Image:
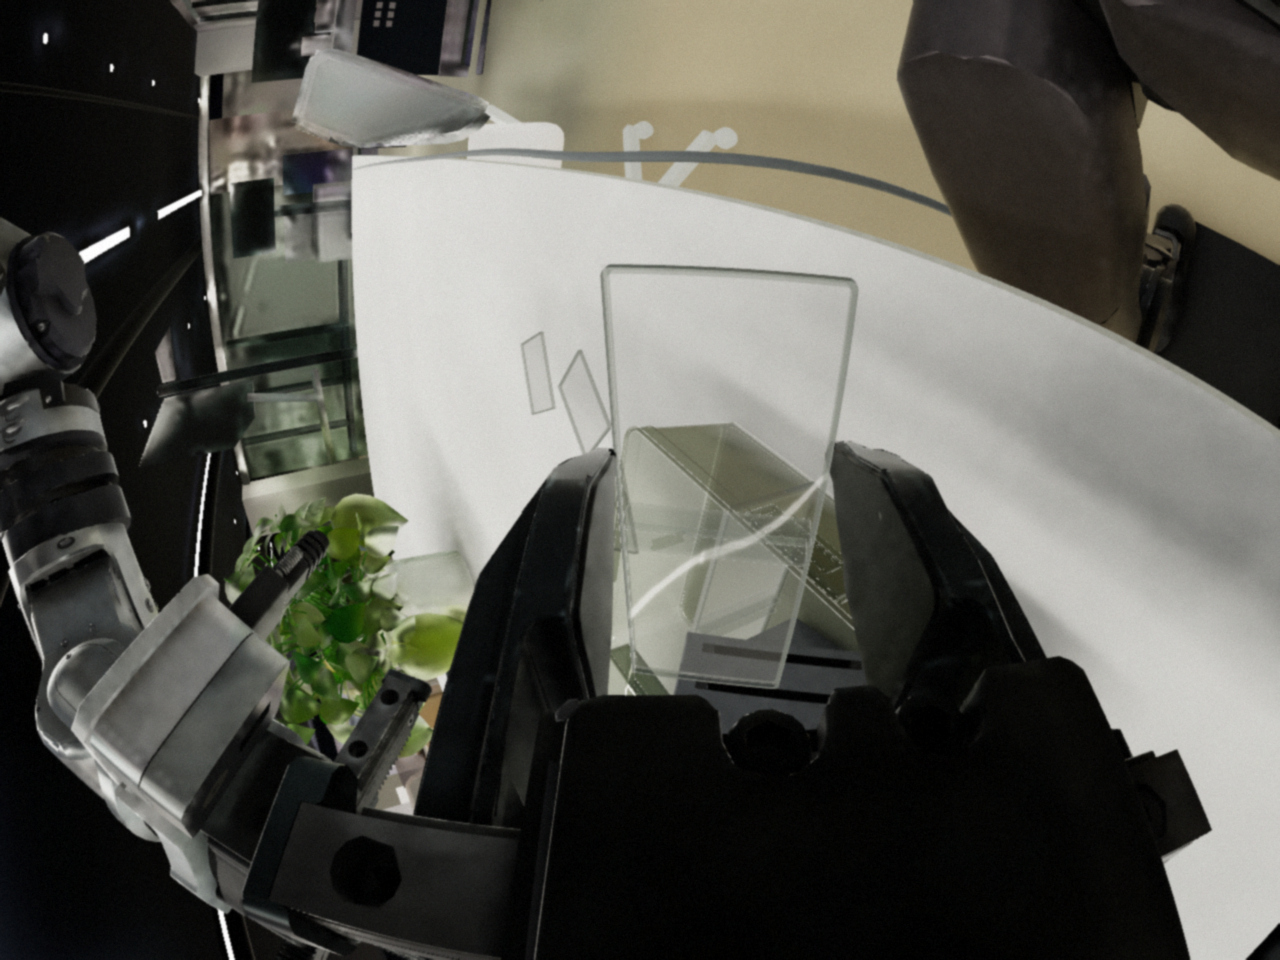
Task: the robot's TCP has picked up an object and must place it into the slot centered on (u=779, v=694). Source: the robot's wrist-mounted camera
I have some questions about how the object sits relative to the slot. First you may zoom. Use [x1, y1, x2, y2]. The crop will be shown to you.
[380, 220, 990, 830]
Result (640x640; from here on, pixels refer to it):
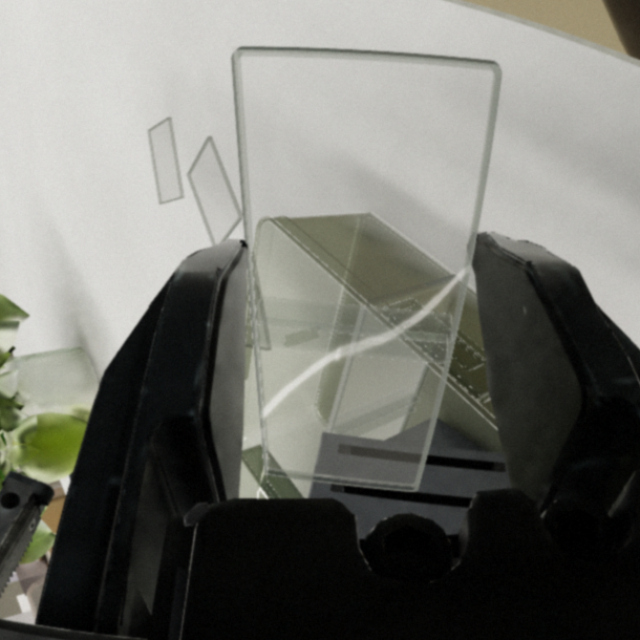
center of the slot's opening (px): (419, 497)
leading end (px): (340, 481)
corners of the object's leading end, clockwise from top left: (265, 468), (417, 486), (417, 492), (264, 475)
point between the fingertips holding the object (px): (357, 243)
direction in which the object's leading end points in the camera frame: [0.04, 0.79, 0.61]
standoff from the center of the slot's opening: 5.0 mm
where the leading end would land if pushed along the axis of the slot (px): (339, 491)
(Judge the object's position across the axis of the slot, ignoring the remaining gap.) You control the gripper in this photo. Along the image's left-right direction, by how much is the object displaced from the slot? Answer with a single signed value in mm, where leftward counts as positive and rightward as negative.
+21.2 mm
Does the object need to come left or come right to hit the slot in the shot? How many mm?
Right, 21.2 mm
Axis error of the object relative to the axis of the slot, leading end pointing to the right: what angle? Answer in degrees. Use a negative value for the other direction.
0
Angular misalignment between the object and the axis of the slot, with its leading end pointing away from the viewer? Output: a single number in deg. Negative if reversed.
-1
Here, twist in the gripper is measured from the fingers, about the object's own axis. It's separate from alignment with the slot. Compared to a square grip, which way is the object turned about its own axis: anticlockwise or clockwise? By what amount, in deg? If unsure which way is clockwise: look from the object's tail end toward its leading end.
9° clockwise
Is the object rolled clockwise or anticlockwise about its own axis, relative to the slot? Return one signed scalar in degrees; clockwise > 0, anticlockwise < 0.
-2
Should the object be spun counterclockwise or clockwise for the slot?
Clockwise
